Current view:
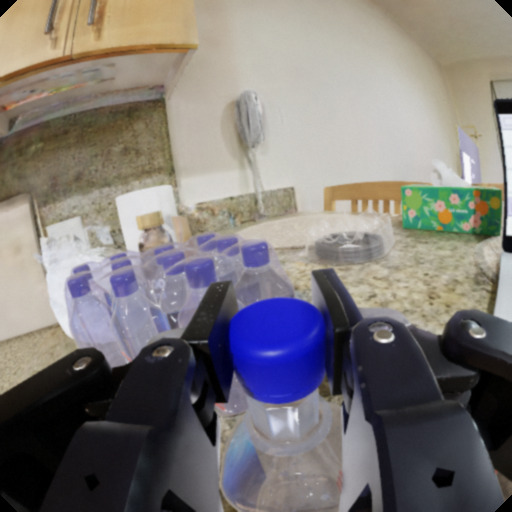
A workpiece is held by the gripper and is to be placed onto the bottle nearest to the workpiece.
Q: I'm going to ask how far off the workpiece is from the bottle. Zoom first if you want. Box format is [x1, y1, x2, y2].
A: [190, 300, 350, 460]
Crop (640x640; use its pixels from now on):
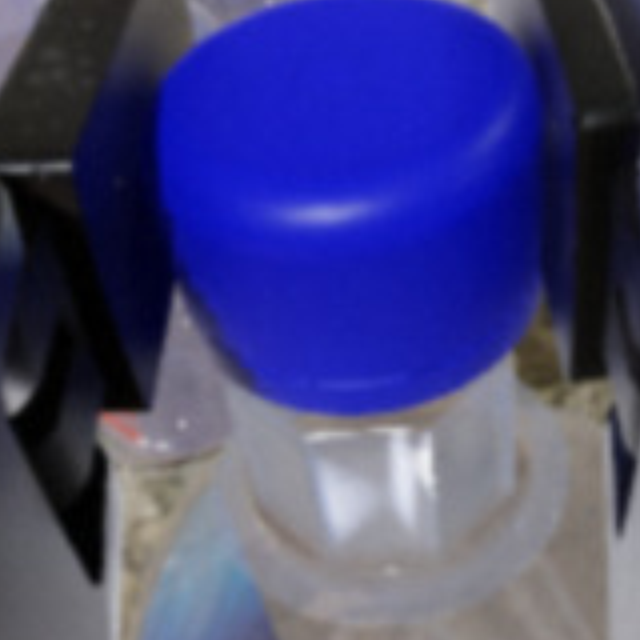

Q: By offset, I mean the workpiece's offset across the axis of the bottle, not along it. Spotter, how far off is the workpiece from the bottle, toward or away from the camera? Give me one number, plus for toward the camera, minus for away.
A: -4.9 mm

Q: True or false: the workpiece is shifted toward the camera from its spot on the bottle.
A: False

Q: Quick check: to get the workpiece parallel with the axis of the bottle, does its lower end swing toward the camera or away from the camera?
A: toward

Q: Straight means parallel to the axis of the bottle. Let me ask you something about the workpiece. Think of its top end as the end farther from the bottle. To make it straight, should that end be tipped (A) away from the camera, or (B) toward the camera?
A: A

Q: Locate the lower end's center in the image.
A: (365, 274)

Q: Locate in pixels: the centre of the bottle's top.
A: (368, 340)

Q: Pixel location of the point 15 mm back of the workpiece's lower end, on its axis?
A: (342, 136)

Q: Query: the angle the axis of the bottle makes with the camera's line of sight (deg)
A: 43

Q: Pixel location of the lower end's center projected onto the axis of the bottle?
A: (365, 317)

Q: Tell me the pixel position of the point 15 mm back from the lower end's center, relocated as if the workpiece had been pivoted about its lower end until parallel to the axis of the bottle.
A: (345, 129)

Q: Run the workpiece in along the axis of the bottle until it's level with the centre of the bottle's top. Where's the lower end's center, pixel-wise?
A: (369, 298)

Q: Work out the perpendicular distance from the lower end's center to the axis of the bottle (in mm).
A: 4.9
